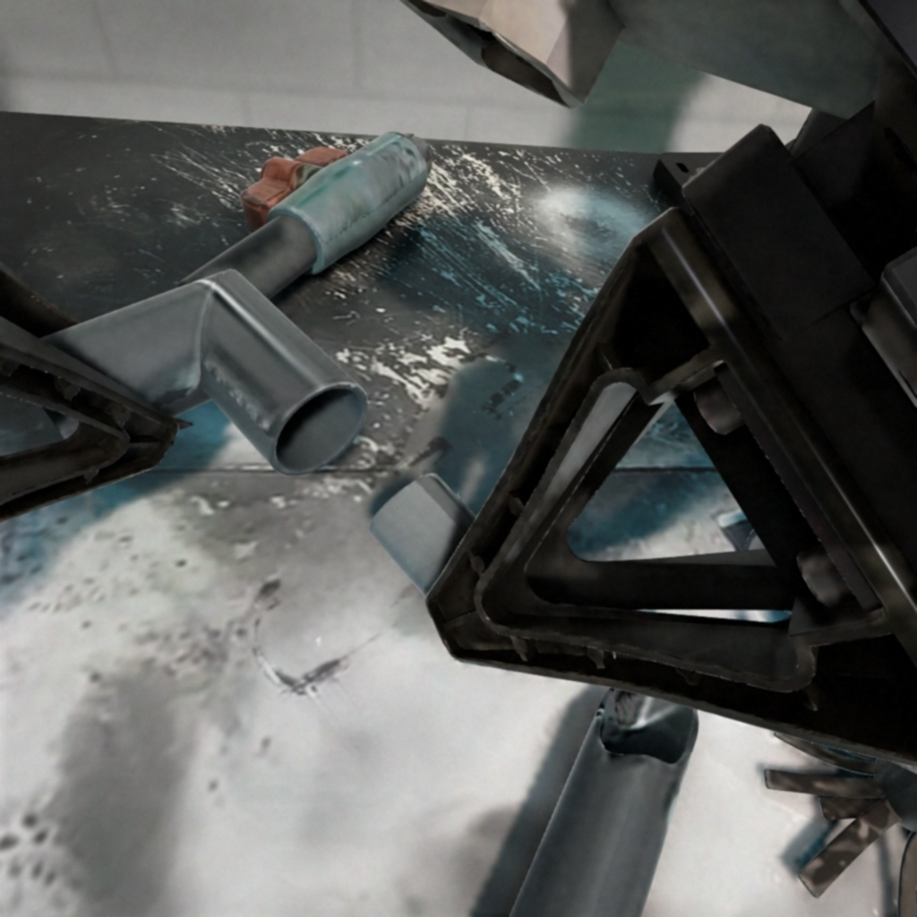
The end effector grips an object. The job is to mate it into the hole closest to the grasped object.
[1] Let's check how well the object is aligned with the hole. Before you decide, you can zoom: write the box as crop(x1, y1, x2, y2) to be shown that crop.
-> crop(230, 320, 480, 570)
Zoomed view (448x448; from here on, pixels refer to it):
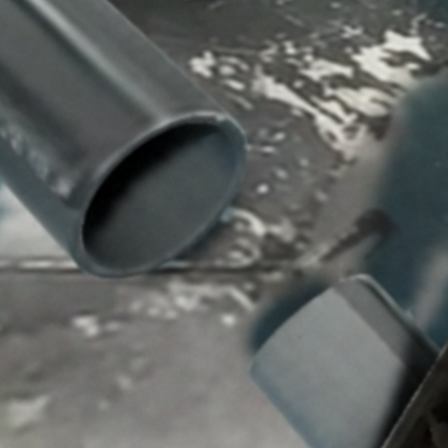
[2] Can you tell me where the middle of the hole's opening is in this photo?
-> (164, 199)
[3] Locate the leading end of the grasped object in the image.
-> (309, 325)
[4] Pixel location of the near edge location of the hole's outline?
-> (124, 159)
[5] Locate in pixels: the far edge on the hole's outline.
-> (198, 233)
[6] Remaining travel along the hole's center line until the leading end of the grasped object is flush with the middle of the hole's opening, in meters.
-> 0.0274 m
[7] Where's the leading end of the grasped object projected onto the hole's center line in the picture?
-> (299, 337)
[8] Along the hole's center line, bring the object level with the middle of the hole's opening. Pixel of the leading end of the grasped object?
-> (173, 187)
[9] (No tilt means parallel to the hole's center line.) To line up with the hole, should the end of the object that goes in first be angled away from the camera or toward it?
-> away
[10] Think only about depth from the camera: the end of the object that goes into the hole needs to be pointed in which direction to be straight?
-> Away from the camera
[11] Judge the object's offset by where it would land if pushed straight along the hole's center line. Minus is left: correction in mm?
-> -1.9 mm
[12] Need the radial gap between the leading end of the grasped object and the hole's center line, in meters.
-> 0.0020
